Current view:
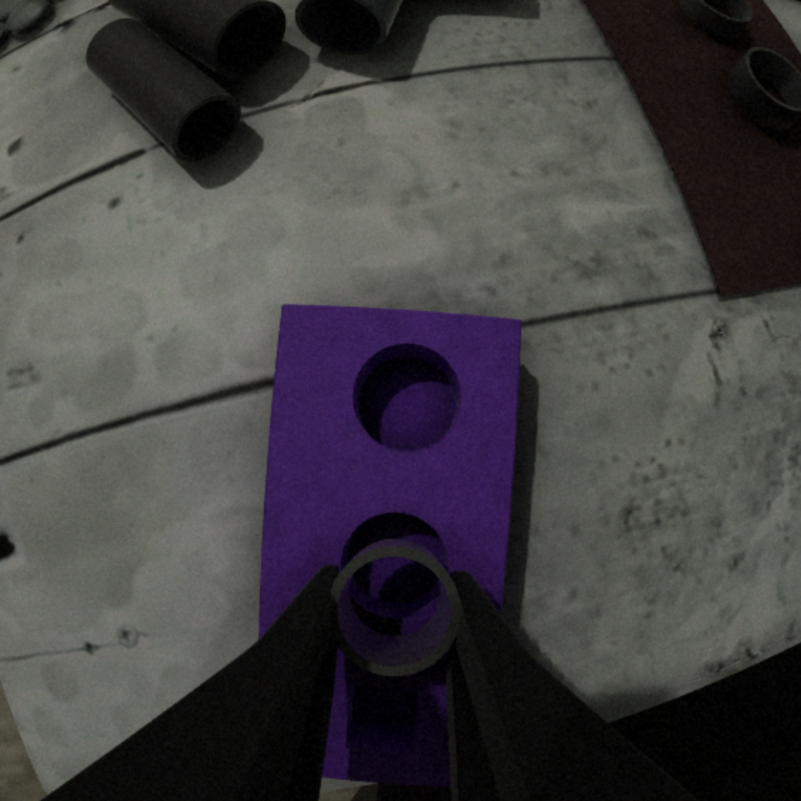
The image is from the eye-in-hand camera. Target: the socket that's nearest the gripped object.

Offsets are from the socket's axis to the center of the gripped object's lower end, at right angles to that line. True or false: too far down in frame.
True
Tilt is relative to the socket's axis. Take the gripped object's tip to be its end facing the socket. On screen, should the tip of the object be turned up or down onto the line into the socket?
up
